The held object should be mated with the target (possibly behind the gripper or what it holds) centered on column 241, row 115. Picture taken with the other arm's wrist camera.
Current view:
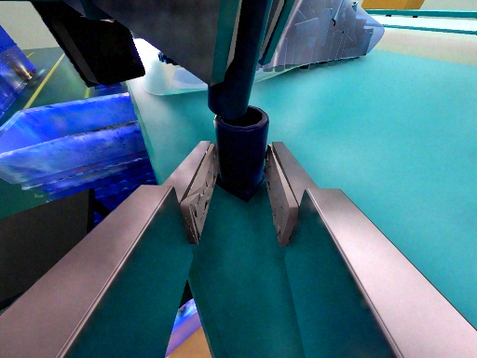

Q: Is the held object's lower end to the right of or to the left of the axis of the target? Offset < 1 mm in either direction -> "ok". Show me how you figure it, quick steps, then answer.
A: Leading end at (227, 107), target at (241, 115)
Gap along the axis ≈ 3.3 mm
Pushed straight in, it lands at (227, 117)
Its miss has a component of 13.8 px to the left
Scale that way ≈ 2.94 px/mm
Offset = 13.8 / 2.94 = 4.7 mm
Final answer: Left
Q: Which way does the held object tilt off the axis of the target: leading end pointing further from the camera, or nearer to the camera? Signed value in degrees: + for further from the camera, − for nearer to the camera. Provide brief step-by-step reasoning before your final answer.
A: Leading end at (227, 107)
10 mm back along its center line: (231, 73)
If it were straight, that would be at (225, 70)
The difference has a component of 1.4 px nearer to the camera
At about 1.08 px/mm, that's 1.4 / 1.08 = 1.3 mm
Its tail end leans asin(1.3 / 10) = 7° that way, so its leading end points further from the camera
Final answer: 7
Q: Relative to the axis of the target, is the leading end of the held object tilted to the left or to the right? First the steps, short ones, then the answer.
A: Leading end at (227, 107)
10 mm back along its center line: (231, 73)
If it were straight, that would be at (225, 70)
The difference has a component of 6.4 px to the right
At about 3.68 px/mm, that's 6.4 / 3.68 = 1.7 mm
Its tail end leans asin(1.7 / 10) = 10° that way, so its leading end points to the left
Final answer: Left
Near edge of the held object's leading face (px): (226, 119)
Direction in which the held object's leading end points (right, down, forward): [-0.17, 0.56, 0.81]
